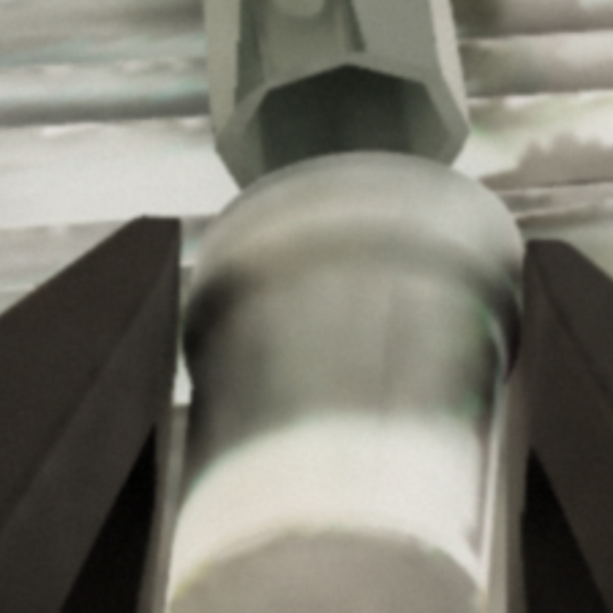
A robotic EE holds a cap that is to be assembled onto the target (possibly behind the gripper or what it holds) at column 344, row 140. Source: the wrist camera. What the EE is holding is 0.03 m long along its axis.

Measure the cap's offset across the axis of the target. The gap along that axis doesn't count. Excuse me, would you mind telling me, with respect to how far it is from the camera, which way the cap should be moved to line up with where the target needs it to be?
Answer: Nearer the camera
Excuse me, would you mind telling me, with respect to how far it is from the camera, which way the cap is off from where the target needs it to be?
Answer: Too far from the camera
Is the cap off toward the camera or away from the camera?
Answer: away from the camera
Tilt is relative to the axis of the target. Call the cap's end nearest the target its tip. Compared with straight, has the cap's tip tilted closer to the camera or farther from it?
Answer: Farther from the camera.
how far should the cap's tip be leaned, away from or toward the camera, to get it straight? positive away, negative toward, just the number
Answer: -6°
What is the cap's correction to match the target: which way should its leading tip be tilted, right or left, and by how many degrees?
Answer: Left, 9 degrees
